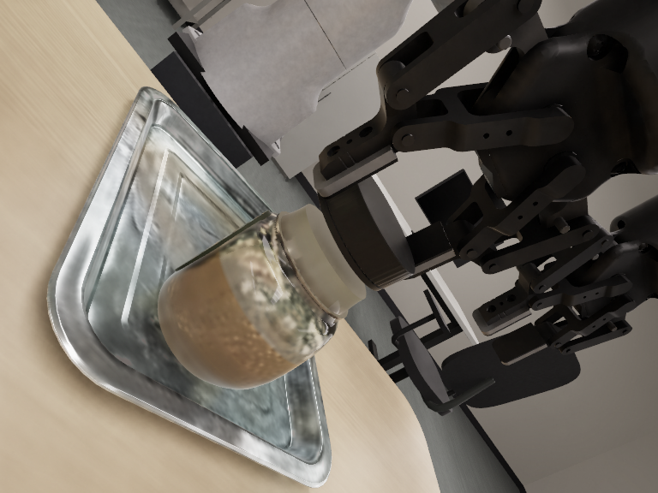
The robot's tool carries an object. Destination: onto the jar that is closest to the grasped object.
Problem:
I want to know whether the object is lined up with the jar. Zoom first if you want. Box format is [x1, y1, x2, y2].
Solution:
[240, 120, 440, 320]
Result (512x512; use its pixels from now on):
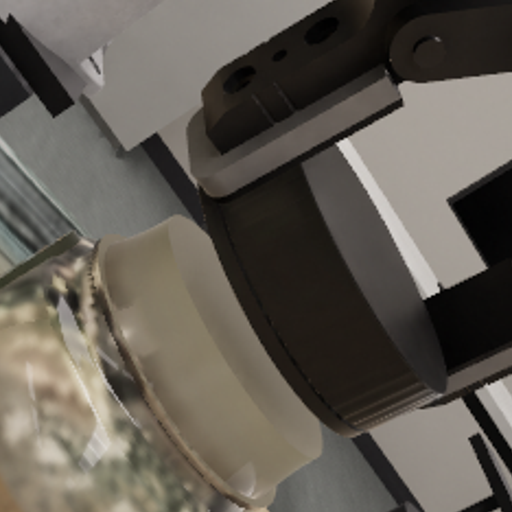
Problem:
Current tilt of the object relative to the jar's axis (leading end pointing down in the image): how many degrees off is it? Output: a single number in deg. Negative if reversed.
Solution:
-4
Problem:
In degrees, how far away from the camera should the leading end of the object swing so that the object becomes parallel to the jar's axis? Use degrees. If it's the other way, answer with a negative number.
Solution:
-5
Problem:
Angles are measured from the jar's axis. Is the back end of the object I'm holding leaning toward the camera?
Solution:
Yes.
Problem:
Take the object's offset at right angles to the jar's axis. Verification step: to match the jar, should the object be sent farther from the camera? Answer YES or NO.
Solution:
NO
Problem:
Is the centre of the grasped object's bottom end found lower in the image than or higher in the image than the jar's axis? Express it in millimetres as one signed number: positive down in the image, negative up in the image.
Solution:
-3.5
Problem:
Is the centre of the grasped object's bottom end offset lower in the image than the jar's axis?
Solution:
No
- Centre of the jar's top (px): (248, 333)
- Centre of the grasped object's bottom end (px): (284, 291)
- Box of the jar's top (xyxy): [168, 214, 322, 457]
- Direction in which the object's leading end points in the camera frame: [-0.84, 0.44, 0.30]
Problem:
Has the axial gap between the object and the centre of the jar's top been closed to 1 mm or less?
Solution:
No
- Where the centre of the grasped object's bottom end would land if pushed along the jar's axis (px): (243, 316)
